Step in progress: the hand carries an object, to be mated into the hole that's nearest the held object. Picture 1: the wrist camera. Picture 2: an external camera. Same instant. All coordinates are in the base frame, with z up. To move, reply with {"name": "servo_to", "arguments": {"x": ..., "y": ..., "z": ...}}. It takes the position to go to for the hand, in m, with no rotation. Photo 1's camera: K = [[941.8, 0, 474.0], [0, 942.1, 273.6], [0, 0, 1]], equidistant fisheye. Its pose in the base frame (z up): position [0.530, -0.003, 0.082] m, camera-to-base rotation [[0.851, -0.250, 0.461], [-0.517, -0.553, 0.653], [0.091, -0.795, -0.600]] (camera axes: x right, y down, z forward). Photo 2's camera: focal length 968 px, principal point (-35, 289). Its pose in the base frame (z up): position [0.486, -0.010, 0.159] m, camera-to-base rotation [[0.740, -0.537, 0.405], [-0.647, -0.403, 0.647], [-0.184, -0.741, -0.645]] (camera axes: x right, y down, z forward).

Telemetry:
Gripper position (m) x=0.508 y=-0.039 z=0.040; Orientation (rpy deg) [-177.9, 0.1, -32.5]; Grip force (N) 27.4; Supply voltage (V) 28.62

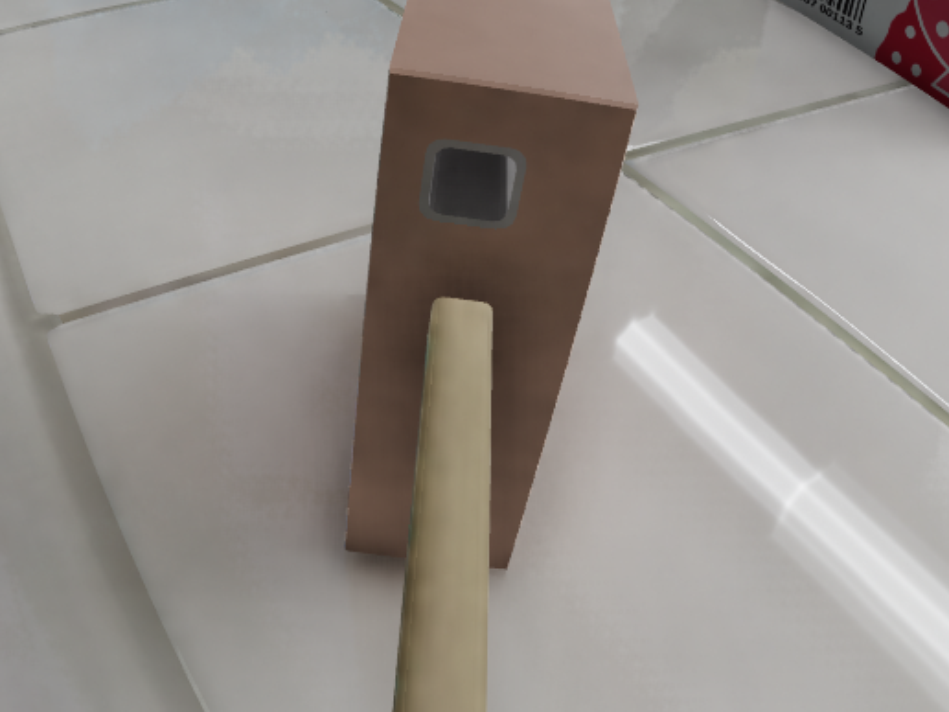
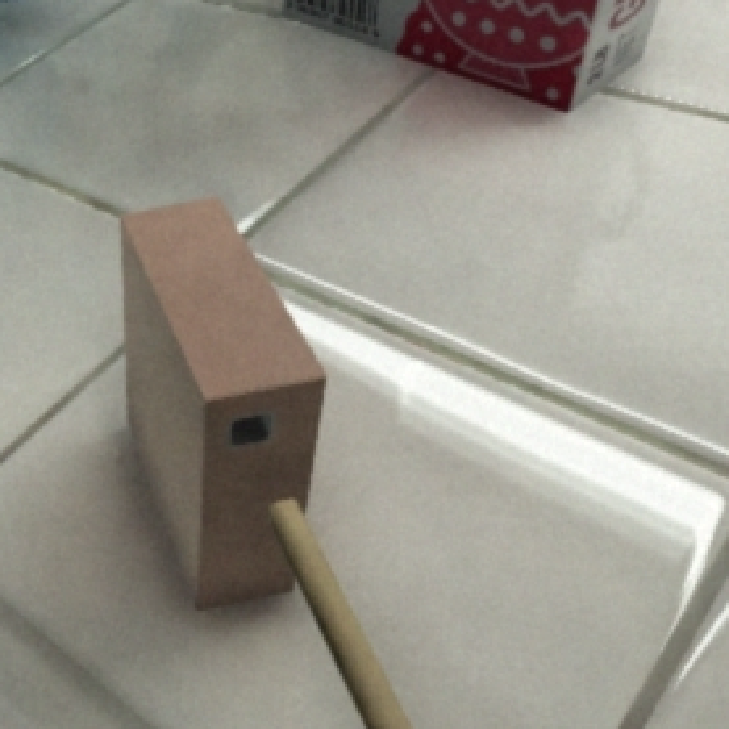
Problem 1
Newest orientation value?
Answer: [-177.9, 0.1, -32.5]

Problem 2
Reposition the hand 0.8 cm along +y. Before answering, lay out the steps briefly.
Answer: Now at x=0.508 y=-0.039 z=0.040
Move by x=0.000 y=0.008 z=0.000
x: 0.508 + 0.000 = 0.508
y: -0.039 + 0.008 = -0.031
z: 0.040 + 0.000 = 0.040
=> {"name": "servo_to", "arguments": {"x": 0.508, "y": -0.031, "z": 0.040}}

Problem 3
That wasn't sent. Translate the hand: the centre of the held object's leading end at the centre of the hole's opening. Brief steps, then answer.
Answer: Now at x=0.508 y=-0.039 z=0.040
Move by x=0.007 y=0.010 z=0.003
x: 0.508 + 0.007 = 0.515
y: -0.039 + 0.010 = -0.029
z: 0.040 + 0.003 = 0.043
=> {"name": "servo_to", "arguments": {"x": 0.515, "y": -0.029, "z": 0.043}}
